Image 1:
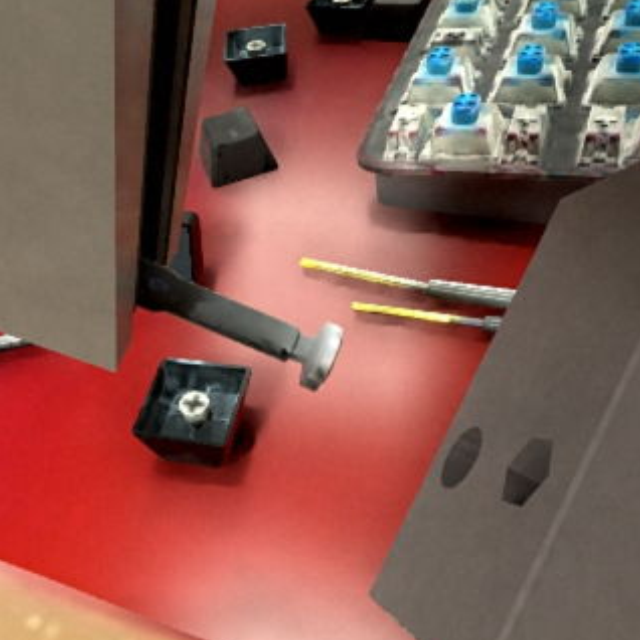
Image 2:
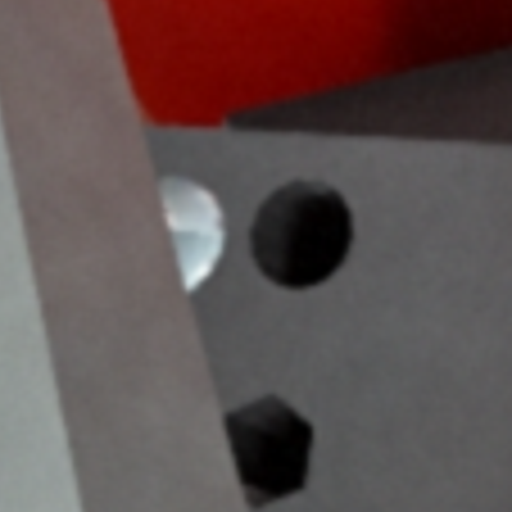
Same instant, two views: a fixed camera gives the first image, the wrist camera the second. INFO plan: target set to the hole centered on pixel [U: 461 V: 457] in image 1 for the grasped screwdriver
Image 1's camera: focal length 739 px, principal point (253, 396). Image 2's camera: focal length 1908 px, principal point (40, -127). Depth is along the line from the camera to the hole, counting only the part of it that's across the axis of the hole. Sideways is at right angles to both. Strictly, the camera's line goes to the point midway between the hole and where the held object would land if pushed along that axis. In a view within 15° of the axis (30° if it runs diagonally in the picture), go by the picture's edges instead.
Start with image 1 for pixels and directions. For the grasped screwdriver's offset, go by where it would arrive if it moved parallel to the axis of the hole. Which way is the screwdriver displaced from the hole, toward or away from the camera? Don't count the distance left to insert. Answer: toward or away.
toward
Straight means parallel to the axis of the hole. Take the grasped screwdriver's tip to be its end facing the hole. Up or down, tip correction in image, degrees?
Down 5.1°
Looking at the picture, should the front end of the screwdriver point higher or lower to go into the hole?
lower
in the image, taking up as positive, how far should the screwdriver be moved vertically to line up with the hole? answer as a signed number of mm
-3 mm
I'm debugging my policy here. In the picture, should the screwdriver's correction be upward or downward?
Downward
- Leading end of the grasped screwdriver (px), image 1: (331, 361)
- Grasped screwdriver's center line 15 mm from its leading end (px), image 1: (194, 304)
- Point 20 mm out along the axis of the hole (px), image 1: (305, 376)
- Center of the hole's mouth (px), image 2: (300, 233)
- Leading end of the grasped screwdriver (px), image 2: (177, 242)
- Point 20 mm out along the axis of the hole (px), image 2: (162, 146)
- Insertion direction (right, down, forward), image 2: [0.53, 0.41, 0.74]
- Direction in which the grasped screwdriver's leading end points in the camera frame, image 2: [0.58, 0.45, 0.67]
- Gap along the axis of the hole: 19 mm
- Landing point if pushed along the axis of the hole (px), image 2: (312, 317)
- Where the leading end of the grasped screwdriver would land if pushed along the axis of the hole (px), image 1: (491, 445)
